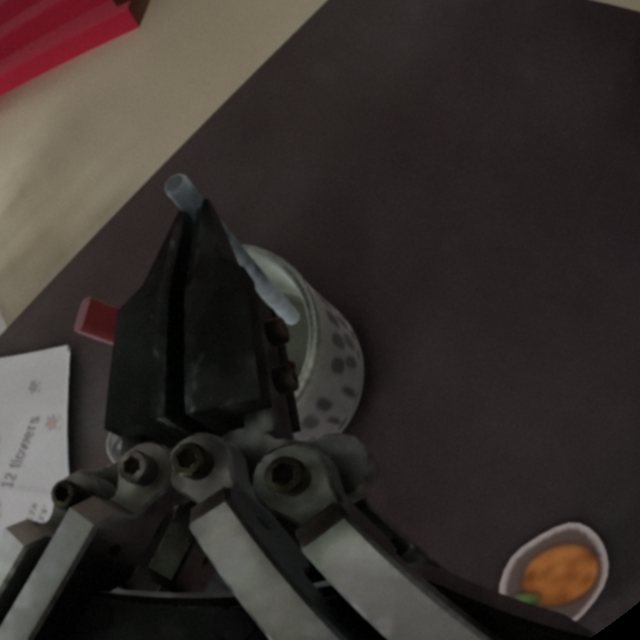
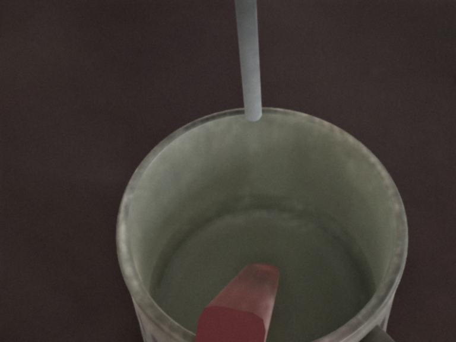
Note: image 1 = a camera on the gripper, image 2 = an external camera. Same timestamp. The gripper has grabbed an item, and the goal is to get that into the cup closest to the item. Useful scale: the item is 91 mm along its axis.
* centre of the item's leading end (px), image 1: [292, 317]
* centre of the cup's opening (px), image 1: [207, 339]
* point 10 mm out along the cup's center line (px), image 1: [197, 332]
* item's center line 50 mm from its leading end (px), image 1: [242, 262]
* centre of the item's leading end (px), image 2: [253, 115]
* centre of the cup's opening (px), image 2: [259, 213]
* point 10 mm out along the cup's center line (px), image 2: [259, 198]
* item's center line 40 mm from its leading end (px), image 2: [247, 31]
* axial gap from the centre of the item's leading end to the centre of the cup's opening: 4 mm
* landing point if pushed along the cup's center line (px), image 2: [253, 123]
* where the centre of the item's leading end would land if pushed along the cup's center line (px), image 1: [295, 321]
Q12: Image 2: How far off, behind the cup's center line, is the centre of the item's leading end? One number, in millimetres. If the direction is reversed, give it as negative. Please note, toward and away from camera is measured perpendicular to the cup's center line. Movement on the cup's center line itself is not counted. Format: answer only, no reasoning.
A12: 39
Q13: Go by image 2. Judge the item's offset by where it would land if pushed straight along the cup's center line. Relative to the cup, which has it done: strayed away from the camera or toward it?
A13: away
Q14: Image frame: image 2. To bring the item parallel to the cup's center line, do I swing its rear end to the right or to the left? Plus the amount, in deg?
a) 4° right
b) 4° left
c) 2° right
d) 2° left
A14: c
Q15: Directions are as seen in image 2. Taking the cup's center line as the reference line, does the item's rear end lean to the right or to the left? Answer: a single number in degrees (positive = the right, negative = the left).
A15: -2
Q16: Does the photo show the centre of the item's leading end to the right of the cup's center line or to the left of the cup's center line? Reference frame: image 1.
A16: right
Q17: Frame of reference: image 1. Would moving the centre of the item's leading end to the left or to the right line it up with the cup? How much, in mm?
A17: left, 39 mm
